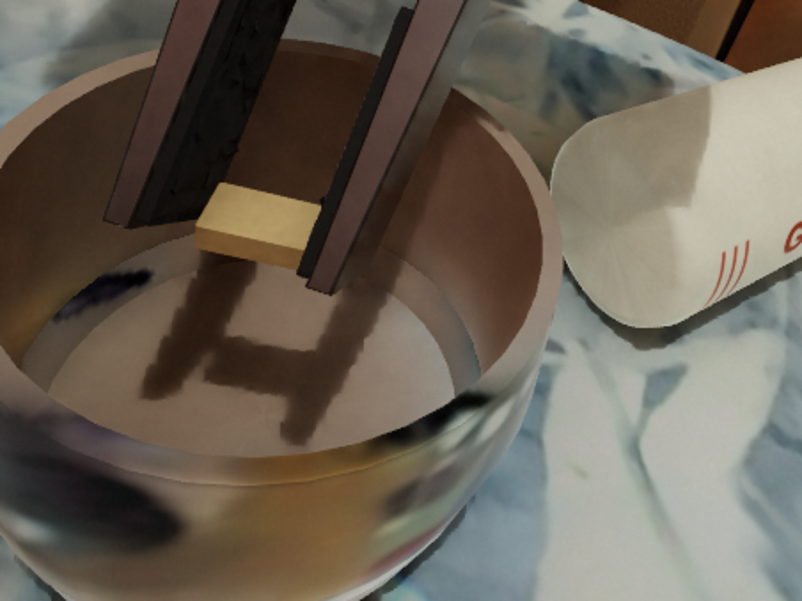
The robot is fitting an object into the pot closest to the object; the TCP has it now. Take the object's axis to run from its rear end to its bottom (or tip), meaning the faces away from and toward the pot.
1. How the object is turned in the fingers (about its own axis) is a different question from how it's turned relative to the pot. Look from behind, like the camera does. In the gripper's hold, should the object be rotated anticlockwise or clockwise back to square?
It should be rotated clockwise by 8 degrees.
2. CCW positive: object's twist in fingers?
+8°
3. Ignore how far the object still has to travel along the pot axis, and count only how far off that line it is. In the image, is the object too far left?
Yes
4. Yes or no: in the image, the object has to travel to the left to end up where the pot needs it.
No
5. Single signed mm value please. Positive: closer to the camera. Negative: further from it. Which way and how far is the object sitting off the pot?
6.5
